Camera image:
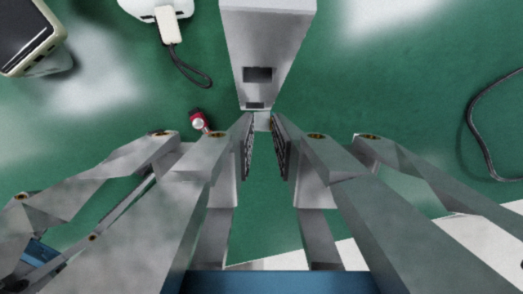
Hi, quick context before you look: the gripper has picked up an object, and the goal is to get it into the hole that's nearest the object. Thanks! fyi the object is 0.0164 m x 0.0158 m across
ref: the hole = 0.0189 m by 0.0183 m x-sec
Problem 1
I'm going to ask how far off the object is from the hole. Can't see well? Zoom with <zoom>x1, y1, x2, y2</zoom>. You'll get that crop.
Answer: <zoom>210, 50, 310, 150</zoom>
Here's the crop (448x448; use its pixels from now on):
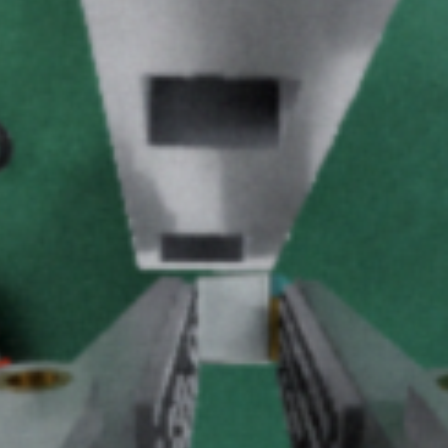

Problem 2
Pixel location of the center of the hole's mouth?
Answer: (203, 249)

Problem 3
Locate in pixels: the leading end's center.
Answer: (244, 277)

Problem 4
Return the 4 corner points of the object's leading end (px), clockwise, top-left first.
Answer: (193, 276), (276, 271), (291, 278), (216, 282)

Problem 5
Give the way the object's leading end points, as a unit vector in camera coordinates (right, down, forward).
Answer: [-0.03, -0.99, -0.13]

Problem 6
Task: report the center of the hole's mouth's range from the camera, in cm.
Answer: 14.8 cm

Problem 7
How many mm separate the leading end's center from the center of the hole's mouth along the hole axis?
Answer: 7.4 mm

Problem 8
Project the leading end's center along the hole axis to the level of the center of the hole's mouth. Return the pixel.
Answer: (244, 241)

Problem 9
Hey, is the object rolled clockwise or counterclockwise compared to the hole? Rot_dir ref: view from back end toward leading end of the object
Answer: Counterclockwise

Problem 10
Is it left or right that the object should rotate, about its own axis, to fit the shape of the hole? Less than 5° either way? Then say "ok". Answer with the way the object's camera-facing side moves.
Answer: Right

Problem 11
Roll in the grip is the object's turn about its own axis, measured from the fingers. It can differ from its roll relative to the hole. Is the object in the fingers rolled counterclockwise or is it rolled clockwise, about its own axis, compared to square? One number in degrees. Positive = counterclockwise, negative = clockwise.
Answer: 15.6

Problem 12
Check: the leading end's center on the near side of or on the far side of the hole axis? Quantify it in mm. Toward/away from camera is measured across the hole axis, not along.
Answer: Can't tell exactly from this view: somewhere between 12.0 mm to the near side and 2.0 mm to the near side. A closer look or another angle would help.

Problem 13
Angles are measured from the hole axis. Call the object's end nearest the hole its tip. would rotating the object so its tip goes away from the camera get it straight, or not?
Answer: yes
